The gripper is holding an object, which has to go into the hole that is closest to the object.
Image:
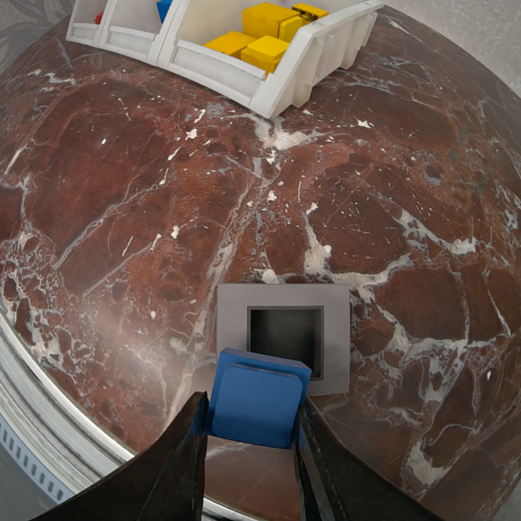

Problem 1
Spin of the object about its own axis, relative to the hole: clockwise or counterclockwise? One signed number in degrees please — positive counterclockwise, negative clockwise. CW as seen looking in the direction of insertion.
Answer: -11.5
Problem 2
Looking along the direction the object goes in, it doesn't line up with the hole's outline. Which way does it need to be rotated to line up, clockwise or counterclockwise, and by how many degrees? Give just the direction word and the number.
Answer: counterclockwise 11.5
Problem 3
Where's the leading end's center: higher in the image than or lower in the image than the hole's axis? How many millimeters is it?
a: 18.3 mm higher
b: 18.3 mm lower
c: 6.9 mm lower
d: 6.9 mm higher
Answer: b
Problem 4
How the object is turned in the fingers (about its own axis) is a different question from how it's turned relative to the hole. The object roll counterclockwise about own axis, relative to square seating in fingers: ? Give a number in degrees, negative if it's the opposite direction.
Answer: -11.6
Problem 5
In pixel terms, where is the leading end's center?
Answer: (256, 390)
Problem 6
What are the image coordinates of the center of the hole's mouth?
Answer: (286, 344)
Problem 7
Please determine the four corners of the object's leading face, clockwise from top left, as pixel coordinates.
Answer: (225, 346), (301, 361), (285, 430), (211, 416)
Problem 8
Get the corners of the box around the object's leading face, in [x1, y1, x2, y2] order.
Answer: [211, 346, 301, 430]
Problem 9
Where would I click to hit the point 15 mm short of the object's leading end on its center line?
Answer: (256, 401)
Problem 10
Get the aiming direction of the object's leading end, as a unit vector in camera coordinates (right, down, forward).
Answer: [-0.03, 0.24, 0.97]
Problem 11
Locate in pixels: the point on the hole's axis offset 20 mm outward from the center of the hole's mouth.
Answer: (292, 350)
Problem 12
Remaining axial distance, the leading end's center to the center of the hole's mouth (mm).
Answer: Can't tell exactly from nearly end-on: about 11 to 24 mm. A look from the side would settle it.
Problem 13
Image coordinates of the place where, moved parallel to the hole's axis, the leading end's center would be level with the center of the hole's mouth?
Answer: (255, 383)
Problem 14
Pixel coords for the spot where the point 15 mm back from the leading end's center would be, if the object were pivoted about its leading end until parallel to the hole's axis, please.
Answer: (256, 402)
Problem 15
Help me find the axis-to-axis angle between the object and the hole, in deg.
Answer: 1.5°
